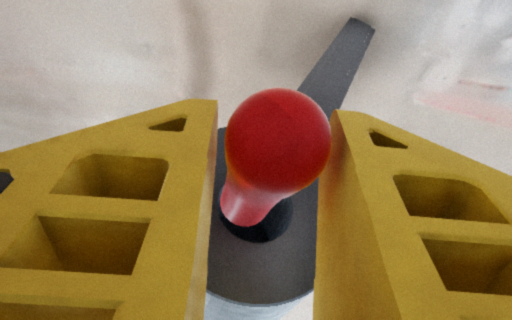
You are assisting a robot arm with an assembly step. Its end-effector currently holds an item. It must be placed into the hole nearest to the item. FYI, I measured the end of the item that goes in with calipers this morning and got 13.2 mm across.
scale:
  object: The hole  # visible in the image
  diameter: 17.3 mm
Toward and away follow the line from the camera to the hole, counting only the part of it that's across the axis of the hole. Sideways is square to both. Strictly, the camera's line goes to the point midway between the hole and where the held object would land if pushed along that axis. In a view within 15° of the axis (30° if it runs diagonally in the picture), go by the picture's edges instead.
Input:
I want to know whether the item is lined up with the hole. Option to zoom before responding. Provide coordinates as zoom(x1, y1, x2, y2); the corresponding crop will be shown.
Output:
zoom(40, 0, 350, 310)
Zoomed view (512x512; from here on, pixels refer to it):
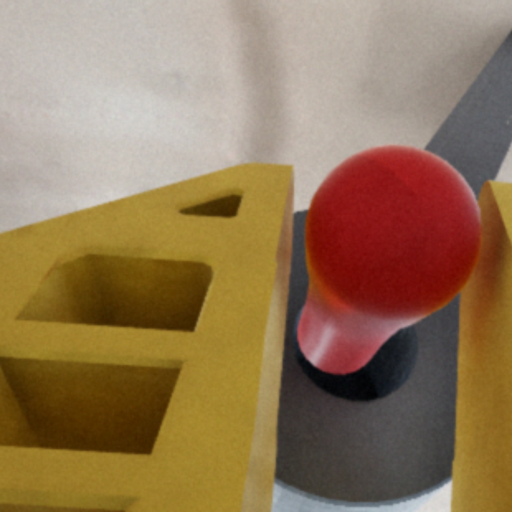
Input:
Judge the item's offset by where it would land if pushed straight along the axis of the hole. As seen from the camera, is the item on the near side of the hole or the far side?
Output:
near
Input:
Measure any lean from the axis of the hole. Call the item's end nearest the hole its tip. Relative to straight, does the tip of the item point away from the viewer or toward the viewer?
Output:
away
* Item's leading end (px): (337, 335)
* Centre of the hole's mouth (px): (356, 340)
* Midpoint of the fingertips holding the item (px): (385, 202)
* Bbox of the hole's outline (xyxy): [292, 283, 418, 401]
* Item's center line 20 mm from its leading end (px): (366, 282)
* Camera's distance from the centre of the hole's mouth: 10.6 cm
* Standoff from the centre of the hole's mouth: 6 mm
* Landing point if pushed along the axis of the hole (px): (330, 352)
